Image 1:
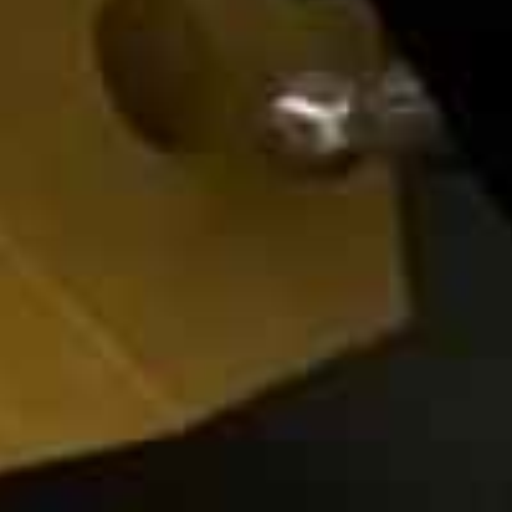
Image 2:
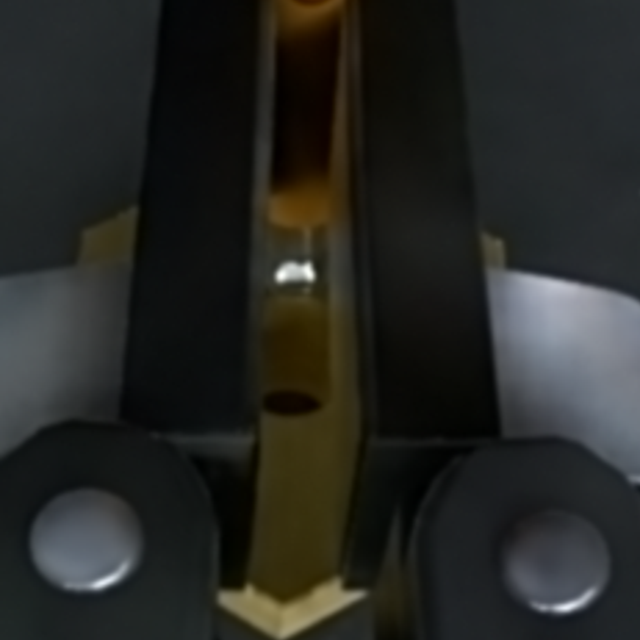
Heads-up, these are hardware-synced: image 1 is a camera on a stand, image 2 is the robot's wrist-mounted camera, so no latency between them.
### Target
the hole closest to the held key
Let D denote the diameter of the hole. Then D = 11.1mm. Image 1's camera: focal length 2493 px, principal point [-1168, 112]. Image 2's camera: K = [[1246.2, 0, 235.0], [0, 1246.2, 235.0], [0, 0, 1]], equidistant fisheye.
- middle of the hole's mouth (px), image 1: [164, 69]
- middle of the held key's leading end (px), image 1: [273, 132]
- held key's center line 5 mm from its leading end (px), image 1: [364, 122]
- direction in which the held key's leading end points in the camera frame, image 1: [-0.56, 0.12, 0.82]
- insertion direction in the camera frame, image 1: [-0.39, 0.30, 0.87]
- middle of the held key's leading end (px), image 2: [294, 275]
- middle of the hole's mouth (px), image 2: [289, 354]
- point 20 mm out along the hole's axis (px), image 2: [293, 269]
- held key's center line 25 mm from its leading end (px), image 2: [302, 68]
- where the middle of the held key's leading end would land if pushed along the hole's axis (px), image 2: [293, 286]
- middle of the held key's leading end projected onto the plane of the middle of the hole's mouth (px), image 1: [234, 144]
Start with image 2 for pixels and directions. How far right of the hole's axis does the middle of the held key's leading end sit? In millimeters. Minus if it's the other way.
0.1
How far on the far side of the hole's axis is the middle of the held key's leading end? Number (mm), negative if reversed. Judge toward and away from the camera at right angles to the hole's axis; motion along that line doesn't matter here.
6.2
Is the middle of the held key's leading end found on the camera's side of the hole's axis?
no
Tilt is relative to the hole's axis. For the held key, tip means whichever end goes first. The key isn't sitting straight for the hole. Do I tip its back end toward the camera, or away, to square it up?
Toward
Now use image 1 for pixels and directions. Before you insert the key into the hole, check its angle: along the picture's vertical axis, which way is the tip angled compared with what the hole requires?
Up
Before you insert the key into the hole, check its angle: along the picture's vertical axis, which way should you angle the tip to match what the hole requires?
Down
